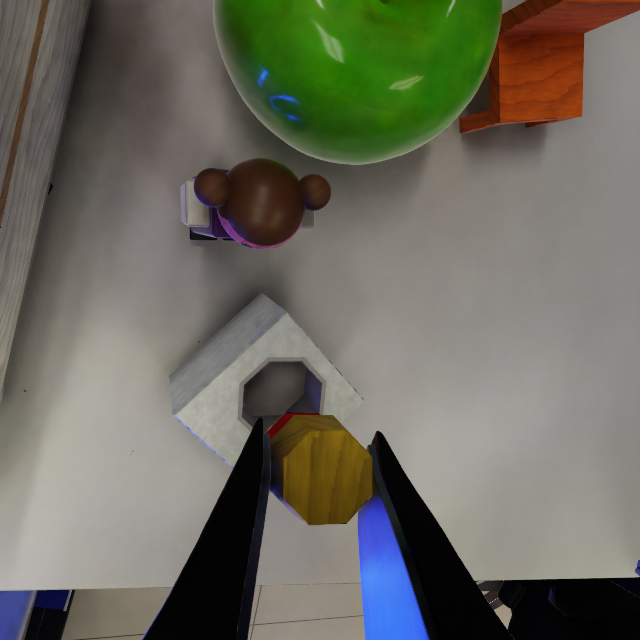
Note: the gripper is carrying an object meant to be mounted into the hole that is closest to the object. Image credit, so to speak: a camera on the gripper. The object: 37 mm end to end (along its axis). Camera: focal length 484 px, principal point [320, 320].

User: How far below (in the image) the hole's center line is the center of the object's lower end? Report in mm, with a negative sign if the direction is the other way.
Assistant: 1.7
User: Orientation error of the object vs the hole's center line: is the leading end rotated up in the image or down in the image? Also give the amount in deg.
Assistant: Down, 20°
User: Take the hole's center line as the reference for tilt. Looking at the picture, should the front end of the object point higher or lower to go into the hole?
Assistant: higher
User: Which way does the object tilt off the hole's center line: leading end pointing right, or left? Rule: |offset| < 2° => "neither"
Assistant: Right
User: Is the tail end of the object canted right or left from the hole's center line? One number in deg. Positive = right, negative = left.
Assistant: -6
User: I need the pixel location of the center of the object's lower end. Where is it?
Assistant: [299, 451]
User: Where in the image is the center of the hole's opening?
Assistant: [282, 399]
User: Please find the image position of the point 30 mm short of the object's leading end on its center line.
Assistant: [321, 470]
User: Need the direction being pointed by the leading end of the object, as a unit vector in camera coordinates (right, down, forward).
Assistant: [-0.20, 0.13, 0.97]
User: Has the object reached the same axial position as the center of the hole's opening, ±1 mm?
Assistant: No
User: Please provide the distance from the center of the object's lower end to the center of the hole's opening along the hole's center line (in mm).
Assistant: 33.3 mm
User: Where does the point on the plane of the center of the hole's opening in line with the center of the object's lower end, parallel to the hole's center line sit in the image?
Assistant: [272, 406]
